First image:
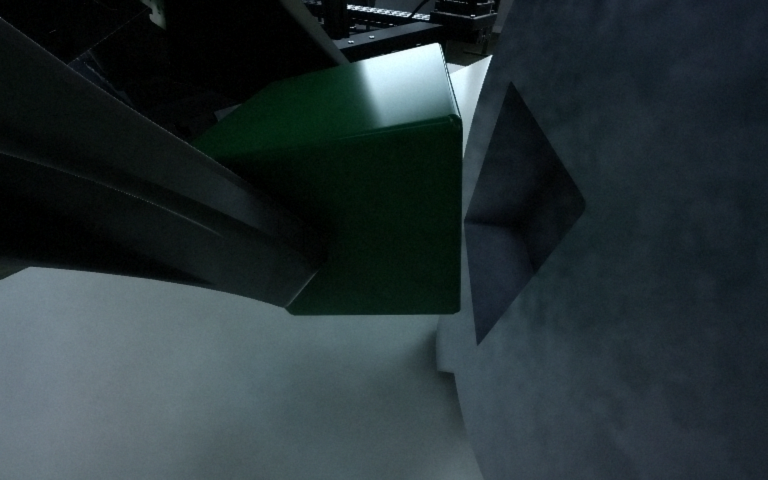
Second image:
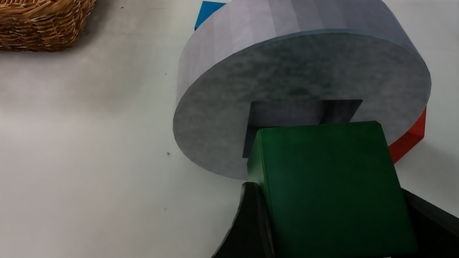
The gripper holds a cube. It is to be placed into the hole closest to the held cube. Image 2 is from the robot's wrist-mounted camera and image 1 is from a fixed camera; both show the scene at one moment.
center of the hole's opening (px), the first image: [493, 217]
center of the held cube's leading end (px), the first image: [451, 179]
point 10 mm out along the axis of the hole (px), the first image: [456, 214]
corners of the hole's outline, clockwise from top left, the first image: [510, 79], [588, 205], [477, 347], [463, 221]
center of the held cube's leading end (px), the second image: [302, 144]
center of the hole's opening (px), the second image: [294, 132]
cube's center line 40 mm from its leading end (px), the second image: [320, 234]
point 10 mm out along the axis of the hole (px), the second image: [298, 149]
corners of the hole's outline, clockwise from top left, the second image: [251, 101], [364, 99], [326, 155], [242, 158]
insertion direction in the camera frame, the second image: [-0.06, -0.82, 0.57]
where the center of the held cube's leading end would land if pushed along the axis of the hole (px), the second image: [297, 121]
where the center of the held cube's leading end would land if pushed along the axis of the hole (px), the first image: [505, 184]
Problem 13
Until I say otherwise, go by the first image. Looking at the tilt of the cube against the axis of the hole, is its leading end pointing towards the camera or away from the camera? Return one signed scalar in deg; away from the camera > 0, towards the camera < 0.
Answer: -6
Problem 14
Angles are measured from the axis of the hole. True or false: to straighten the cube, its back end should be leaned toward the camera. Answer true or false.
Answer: true
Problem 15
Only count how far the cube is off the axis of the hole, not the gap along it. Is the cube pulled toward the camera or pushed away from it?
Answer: pulled
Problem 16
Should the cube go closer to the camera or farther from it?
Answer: Farther
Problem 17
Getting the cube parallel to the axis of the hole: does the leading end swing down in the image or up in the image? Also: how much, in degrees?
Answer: down, 11°
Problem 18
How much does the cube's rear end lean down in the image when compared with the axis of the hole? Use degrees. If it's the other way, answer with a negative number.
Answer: 11
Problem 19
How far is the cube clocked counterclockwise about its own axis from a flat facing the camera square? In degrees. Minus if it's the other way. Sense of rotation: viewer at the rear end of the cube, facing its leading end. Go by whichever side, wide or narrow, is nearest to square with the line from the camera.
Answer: -34
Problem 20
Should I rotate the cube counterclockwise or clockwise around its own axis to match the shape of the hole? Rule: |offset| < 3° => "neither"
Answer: neither
